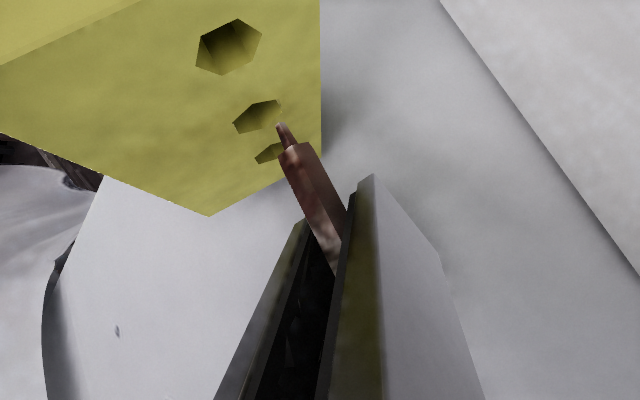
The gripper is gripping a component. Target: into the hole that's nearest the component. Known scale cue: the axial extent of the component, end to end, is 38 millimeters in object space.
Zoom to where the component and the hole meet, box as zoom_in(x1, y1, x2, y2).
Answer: zoom_in(200, 50, 380, 230)
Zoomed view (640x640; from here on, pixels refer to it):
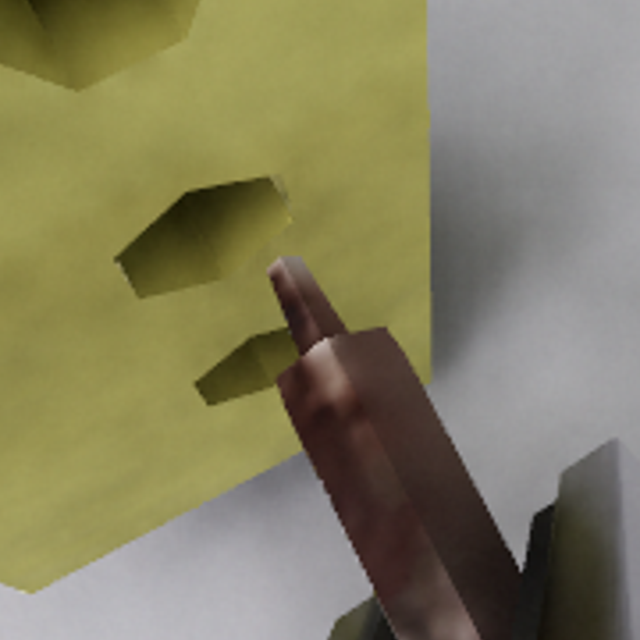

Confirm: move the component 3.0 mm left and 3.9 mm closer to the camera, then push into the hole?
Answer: No. Tilt the component's back end 2 deg right and 5 deg farther from the camera, pivoting on its leading end. Then make that move, and slide it straight in.
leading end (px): x=284, y=267
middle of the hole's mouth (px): x=208, y=238
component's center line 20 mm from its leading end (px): x=435, y=564
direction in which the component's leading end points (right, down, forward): [-0.44, -0.86, 0.25]
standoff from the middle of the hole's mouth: 1.9 mm
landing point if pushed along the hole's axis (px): x=269, y=240
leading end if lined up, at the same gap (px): x=223, y=266
